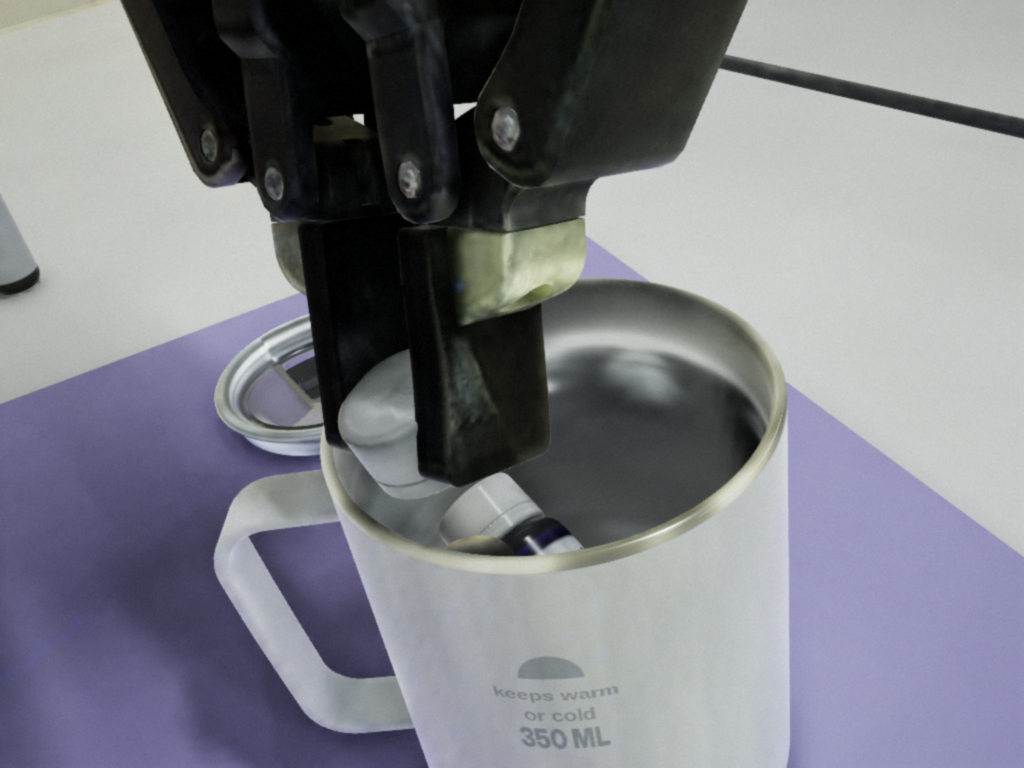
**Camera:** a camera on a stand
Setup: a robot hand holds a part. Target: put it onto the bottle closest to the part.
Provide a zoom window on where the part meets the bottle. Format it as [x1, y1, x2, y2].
[300, 350, 640, 690]
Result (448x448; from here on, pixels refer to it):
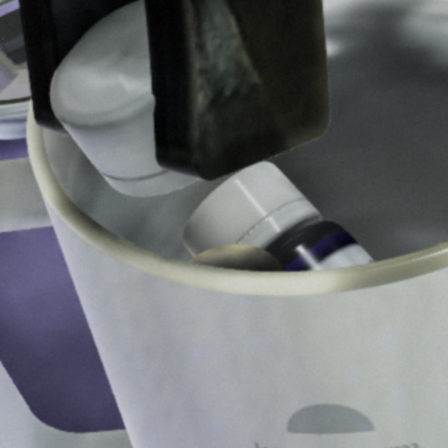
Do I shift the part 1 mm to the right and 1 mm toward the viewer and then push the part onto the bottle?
Not yet. Swing the part's top 17 degrees to the right, pivoting on its lower end. Then make that move, and push it straight on.
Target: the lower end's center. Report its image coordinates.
[179, 129]
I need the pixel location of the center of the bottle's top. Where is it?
[226, 286]
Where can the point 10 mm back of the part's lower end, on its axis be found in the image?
[138, 75]
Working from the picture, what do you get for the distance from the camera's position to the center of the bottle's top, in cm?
17.9 cm
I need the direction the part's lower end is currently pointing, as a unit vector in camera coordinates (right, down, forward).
[0.44, 0.68, 0.58]
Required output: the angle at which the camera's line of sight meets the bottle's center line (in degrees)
46
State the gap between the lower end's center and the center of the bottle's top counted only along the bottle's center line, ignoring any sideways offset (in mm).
26
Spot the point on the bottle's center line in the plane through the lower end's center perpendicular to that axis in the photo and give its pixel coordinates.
[185, 135]
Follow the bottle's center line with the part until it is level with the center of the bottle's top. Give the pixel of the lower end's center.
[219, 280]
